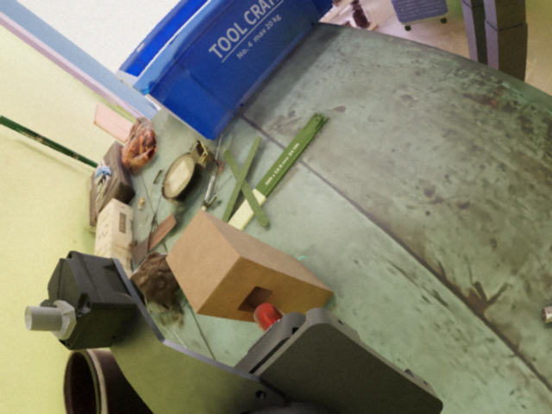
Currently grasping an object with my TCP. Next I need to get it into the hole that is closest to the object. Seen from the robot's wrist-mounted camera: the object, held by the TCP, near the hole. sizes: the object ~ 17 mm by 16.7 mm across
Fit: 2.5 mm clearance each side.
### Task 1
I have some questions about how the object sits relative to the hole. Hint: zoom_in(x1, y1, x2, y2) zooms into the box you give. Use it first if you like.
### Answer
zoom_in(190, 250, 290, 350)
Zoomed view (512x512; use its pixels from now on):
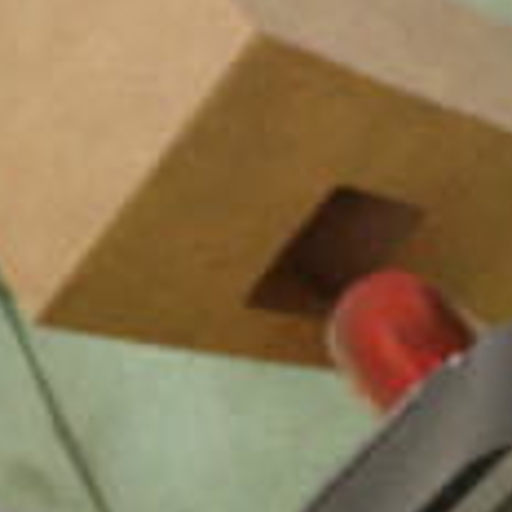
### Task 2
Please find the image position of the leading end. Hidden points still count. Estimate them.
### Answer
(368, 297)
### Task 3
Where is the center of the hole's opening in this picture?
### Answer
(336, 256)
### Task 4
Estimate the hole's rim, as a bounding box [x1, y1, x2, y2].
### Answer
[238, 182, 429, 322]
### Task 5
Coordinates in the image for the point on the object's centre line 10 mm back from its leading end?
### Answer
(413, 349)
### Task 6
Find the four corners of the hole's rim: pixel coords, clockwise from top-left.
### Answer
(337, 182), (429, 209), (336, 322), (238, 305)
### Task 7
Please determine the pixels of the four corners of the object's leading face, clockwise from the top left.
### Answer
(319, 312), (371, 263), (413, 283), (364, 329)
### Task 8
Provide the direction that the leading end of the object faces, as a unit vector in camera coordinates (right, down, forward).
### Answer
[-0.63, -0.55, 0.55]
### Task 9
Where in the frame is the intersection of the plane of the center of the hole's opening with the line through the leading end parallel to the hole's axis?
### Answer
(350, 276)
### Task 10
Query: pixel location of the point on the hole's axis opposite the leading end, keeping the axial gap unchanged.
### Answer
(354, 278)
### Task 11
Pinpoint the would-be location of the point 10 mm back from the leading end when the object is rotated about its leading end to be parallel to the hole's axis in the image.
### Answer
(409, 346)
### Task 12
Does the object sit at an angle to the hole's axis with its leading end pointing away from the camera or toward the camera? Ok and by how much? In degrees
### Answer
9° toward
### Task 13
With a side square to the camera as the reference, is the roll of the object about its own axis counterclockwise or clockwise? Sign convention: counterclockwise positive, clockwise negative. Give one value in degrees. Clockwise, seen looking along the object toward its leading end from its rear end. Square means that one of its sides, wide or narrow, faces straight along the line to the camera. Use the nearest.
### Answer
10
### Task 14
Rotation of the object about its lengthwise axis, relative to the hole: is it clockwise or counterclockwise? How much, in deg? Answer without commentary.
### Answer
12° clockwise
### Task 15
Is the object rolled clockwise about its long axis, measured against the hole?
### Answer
yes
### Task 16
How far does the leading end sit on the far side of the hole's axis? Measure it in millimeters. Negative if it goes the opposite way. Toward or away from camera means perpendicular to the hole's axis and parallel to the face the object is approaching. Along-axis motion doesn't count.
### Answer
6
